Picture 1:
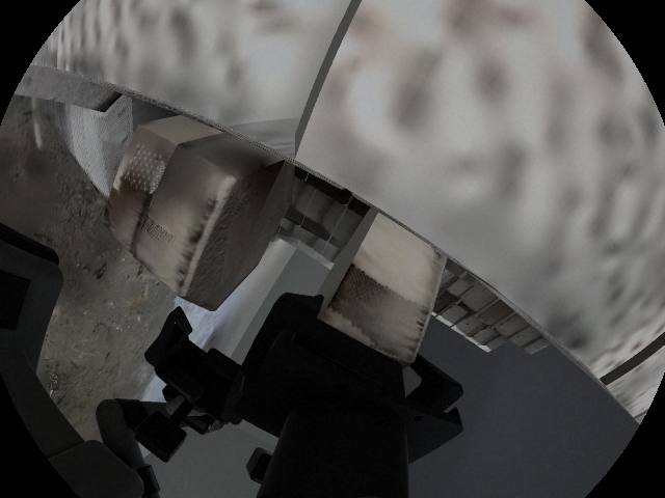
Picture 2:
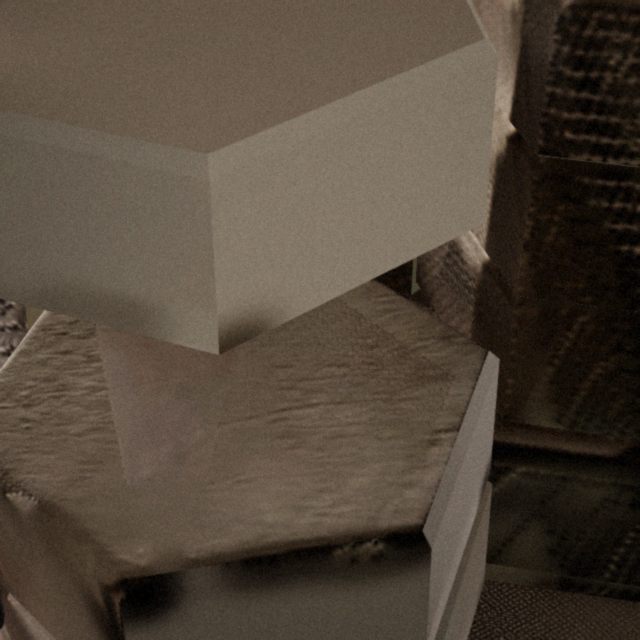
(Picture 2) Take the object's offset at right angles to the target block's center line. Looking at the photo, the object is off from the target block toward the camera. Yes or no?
No

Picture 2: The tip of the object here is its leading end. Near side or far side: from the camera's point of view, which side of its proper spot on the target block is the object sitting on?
Far side

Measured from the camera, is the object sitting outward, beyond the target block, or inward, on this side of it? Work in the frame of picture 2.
Outward

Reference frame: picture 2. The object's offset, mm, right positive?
-11 mm

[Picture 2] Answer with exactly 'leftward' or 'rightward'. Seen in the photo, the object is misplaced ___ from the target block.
leftward
